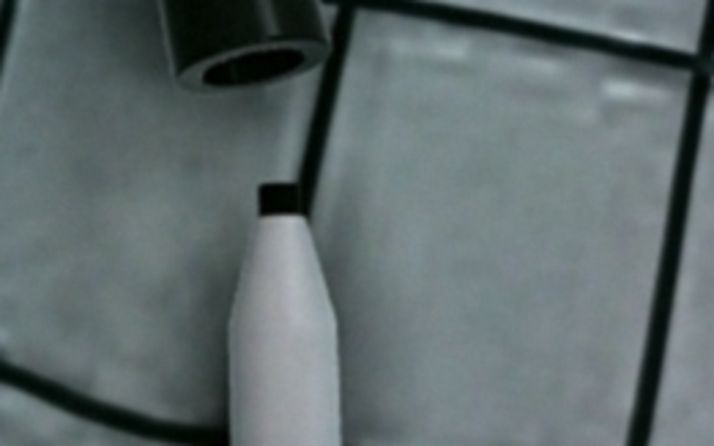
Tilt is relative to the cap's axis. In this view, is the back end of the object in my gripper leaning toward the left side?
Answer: Yes

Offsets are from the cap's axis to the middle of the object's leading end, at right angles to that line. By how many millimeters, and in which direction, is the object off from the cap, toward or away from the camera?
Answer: 1.7 mm toward the camera

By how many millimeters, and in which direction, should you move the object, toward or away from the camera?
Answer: 1.7 mm away from the camera

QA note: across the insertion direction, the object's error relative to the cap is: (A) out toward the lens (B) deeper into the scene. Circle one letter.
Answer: A
